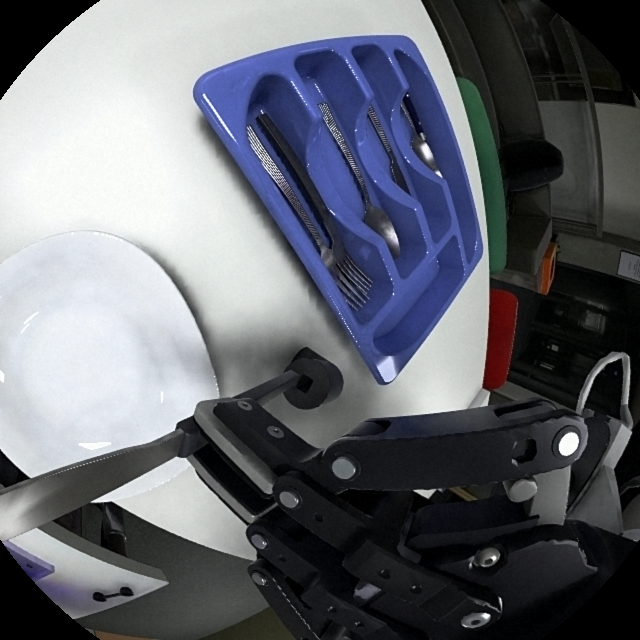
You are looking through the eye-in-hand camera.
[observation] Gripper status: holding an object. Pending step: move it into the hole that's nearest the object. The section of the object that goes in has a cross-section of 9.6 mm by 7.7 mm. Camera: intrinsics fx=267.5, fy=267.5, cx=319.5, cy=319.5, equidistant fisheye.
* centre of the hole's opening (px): [304, 383]
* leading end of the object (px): [292, 377]
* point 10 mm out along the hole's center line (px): [299, 384]
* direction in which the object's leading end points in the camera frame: [0.23, 0.01, 0.97]
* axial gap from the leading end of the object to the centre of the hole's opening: 18.9 mm
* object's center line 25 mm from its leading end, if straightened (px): [276, 377]
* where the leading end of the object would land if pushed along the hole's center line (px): [302, 377]

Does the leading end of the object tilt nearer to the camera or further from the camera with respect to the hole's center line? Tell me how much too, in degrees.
further, 3 degrees

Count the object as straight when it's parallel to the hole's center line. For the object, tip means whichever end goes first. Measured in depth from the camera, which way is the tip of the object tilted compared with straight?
Away from the camera

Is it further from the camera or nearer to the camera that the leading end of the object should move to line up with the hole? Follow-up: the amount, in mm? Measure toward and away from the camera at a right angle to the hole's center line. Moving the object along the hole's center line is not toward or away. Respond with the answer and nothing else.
nearer, 1.5 mm

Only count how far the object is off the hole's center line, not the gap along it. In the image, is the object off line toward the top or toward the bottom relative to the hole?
Toward the top

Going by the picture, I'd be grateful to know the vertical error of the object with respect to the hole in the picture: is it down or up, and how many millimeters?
Up, 5.1 mm
